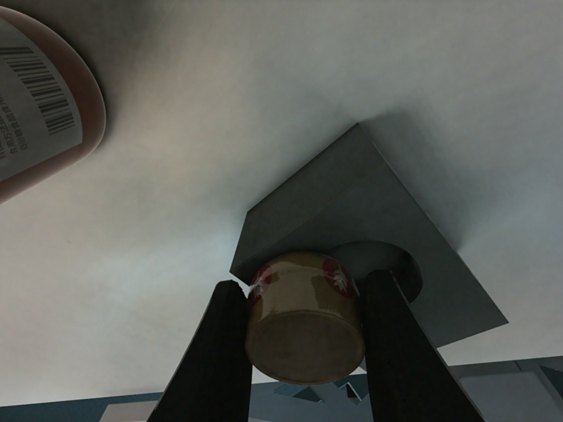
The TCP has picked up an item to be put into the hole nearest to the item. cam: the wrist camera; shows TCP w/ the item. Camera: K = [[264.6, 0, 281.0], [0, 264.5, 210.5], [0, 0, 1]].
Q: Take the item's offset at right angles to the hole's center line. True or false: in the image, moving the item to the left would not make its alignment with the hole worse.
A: False
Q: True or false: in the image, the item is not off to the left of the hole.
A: False
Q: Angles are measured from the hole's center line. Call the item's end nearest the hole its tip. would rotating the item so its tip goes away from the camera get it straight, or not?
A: no
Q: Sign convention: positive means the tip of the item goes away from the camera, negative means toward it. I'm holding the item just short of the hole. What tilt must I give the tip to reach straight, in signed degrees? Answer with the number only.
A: -4
